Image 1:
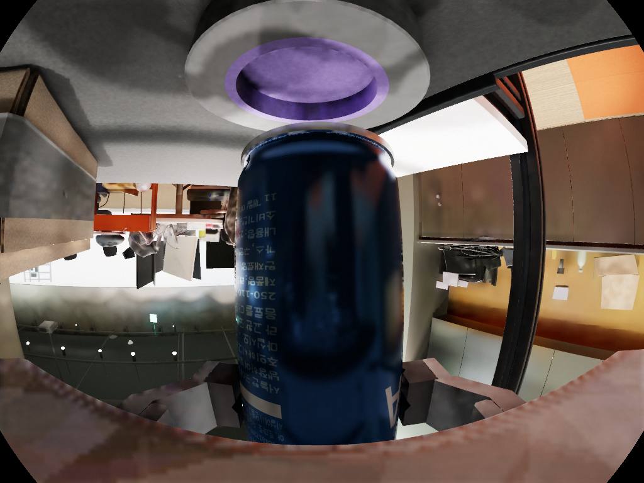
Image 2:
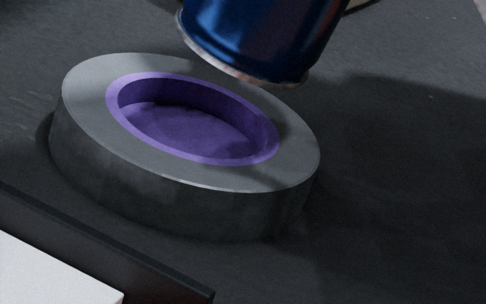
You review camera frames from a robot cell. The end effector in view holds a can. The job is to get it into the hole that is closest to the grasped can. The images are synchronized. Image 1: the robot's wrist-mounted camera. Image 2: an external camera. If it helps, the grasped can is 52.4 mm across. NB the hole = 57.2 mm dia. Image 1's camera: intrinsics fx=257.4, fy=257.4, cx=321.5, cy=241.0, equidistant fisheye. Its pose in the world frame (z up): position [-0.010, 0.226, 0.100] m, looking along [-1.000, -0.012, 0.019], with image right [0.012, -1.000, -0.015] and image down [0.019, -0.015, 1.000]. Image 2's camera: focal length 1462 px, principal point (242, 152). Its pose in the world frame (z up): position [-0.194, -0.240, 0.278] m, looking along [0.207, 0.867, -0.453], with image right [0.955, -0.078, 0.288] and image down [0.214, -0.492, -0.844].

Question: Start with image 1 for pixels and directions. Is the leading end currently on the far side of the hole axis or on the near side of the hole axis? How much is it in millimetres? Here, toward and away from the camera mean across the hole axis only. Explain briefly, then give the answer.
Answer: Image 1: leading end at (317, 161), hole at (306, 91)
Image 2: leading end at (240, 47), hole at (193, 116)
Let g be the gap along the axis, d the offset away from image 1's camera, and s the offset to the right in image 1
s ≈ 4.9 mm
In image 1 it looks 24.0 mm out along the axis: 0.85 g + 0.53 d - 0.01 s = 24.0
In image 2 it looks 8.5 mm across the axis (right is positive): -0.99 d + 0.15 s = 8.5
Solving: g = 33.2 mm, d = -7.8 mm
Final answer: 7.8 mm to the near side

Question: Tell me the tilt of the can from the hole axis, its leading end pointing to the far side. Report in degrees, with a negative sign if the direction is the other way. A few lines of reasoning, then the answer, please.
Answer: Leading end at (317, 161)
50 mm back along its center line: (319, 312)
If it were straight, that would be at (315, 307)
The difference has a component of 6.0 px to the near side
At about 0.85 px/mm, that's 6.0 / 0.85 = 7.1 mm
Its tail end leans asin(7.1 / 50) = 8° that way, so its leading end points to the far side
Final answer: 8

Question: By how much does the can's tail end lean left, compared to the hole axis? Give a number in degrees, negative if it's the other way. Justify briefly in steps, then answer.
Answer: Leading end at (317, 161)
50 mm back along its center line: (319, 312)
If it were straight, that would be at (315, 307)
The difference has a component of 3.4 px right
At about 3.04 px/mm, that's 3.4 / 3.04 = 1.1 mm
Its tail end leans asin(1.1 / 50) = 1° that way, so its leading end points left
Final answer: -1
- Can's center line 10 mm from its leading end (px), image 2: (252, 24)
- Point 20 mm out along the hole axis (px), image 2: (208, 69)
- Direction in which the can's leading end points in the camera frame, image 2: [-0.42, 0.79, 0.44]
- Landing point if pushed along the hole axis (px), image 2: (214, 128)
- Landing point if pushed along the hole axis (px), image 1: (319, 81)

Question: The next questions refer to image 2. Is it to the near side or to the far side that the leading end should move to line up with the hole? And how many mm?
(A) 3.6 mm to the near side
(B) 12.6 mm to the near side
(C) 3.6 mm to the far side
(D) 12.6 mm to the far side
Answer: C
